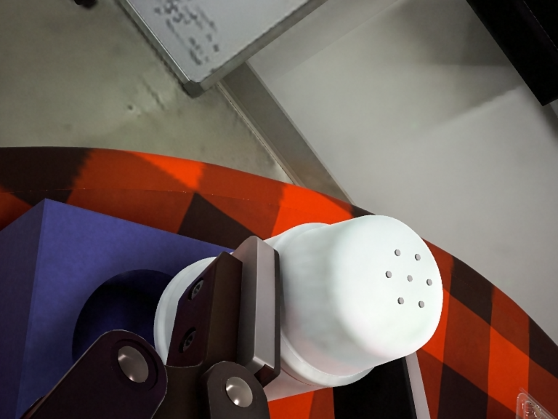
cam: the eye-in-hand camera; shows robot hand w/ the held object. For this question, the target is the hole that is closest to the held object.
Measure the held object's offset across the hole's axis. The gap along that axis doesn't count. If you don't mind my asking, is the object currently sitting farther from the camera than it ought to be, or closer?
farther
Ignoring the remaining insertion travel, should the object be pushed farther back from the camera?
No.
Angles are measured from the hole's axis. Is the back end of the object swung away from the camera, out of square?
No
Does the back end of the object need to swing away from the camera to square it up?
Yes
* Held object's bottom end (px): (223, 333)
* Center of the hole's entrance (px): (152, 351)
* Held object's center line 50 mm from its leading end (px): (335, 300)
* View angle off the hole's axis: 33 degrees
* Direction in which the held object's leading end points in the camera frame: [-0.56, 0.29, 0.77]
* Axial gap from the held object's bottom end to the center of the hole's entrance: 7.5 mm
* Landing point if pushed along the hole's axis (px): (207, 338)
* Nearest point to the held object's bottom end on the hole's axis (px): (167, 347)
